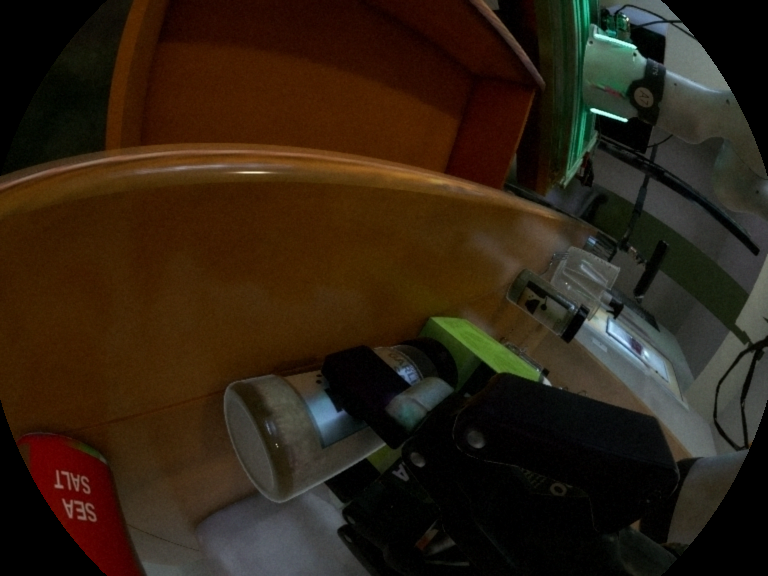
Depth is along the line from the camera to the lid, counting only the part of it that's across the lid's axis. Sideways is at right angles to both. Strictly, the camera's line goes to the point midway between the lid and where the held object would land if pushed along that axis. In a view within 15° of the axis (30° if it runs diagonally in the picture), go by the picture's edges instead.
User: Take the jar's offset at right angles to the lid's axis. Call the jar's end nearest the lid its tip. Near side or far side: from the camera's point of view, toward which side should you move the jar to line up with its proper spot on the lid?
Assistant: Far side
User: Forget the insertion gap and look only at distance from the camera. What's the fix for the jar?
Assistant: Move it away from the camera.
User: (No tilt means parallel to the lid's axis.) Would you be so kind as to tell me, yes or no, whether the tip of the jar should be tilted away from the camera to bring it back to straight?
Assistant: No
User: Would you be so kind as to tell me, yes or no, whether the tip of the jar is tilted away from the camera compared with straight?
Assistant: Yes
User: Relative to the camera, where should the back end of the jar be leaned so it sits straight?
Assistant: Away from the camera
